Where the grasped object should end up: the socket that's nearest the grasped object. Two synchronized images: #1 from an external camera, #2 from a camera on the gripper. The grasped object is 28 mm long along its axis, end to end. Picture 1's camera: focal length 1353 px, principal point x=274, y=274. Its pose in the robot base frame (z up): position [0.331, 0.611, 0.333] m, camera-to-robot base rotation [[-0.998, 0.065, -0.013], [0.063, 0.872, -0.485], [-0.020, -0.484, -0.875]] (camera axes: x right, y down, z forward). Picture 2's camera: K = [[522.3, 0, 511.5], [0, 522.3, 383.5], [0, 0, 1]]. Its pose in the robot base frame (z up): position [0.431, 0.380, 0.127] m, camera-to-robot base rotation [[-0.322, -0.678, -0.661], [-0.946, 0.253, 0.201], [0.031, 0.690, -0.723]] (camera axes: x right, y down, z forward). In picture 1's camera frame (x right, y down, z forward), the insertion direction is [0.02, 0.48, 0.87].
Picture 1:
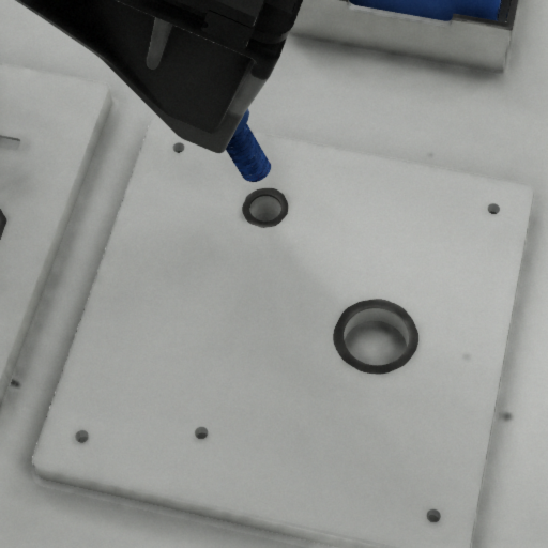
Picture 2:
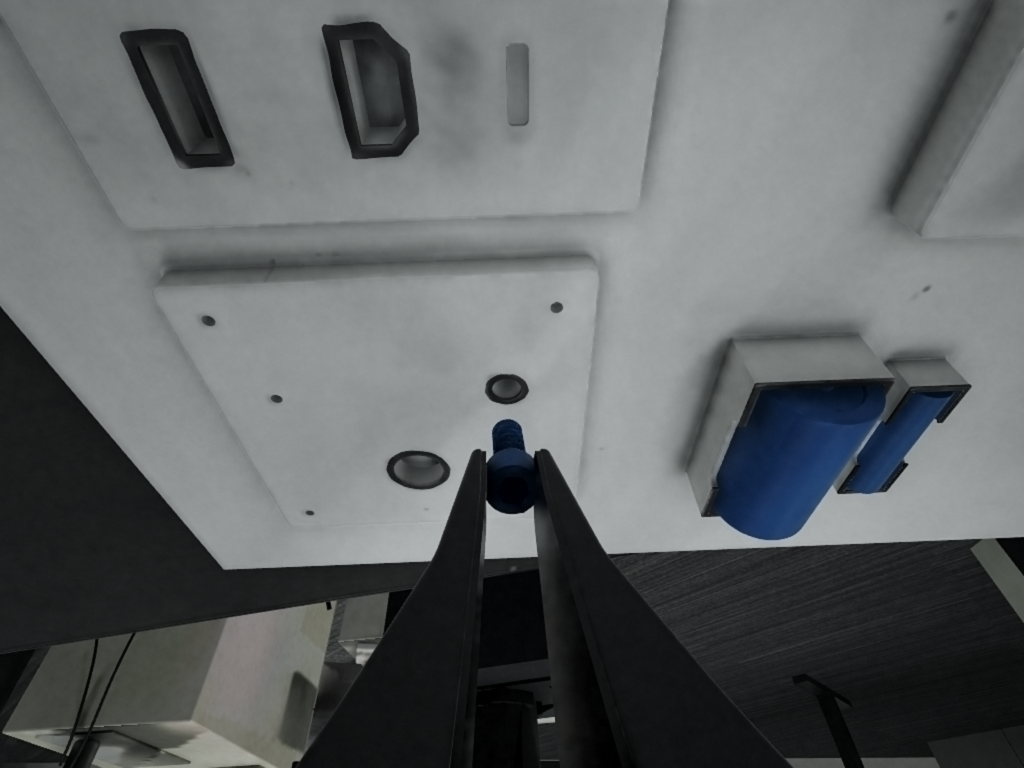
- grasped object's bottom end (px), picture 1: x=257, y=170
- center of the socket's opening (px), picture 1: x=265, y=207
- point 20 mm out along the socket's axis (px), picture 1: x=263, y=167
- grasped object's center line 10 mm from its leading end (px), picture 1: x=241, y=147
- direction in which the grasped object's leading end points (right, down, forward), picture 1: [0.39, 0.54, 0.75]
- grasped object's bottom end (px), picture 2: x=507, y=432
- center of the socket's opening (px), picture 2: x=506, y=389
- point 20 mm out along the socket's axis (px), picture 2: x=508, y=441
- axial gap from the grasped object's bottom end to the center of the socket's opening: 18.2 mm
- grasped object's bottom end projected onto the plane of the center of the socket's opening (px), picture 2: x=505, y=385
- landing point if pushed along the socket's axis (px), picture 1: x=259, y=207
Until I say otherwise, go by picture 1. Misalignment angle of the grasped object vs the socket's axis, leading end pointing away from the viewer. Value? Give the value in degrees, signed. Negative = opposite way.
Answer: -8
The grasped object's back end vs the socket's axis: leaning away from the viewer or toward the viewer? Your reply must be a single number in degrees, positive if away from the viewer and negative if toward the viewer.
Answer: 8
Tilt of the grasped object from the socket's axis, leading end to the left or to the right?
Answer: right
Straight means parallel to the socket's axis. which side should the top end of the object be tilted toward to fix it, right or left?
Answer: right
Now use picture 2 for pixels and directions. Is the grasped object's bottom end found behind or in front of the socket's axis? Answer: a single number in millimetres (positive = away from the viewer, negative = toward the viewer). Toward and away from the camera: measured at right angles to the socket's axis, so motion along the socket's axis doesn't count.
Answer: -1.8
